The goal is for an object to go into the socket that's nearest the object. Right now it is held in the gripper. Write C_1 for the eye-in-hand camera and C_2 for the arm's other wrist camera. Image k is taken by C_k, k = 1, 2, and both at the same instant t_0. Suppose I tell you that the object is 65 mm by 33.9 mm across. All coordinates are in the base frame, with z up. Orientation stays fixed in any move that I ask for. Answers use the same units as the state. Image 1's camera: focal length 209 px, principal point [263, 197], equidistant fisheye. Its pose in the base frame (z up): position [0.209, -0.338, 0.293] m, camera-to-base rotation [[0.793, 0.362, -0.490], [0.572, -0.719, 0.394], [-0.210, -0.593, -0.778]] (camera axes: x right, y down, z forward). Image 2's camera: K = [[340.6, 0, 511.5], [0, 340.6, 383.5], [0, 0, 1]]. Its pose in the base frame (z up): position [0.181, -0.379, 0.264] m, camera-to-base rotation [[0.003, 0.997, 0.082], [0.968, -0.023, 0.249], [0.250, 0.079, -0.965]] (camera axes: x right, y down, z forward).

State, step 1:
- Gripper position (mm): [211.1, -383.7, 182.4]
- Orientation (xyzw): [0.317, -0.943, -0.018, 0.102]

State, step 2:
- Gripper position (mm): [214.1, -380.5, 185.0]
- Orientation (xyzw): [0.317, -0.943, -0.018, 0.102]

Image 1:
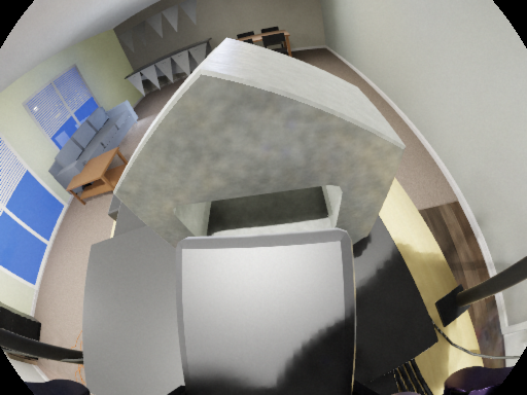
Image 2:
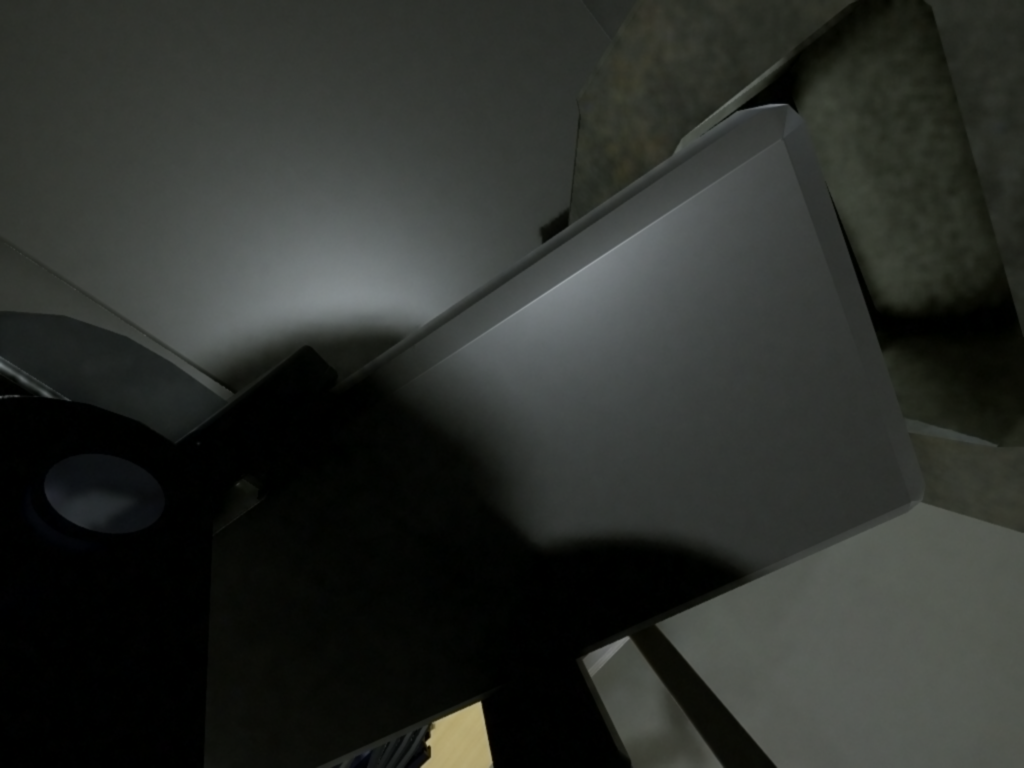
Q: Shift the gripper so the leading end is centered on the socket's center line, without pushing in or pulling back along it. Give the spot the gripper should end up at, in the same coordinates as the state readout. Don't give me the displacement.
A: [213.1, -381.3, 187.1]

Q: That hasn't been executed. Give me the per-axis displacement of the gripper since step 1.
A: [3.0, 3.2, 2.6]
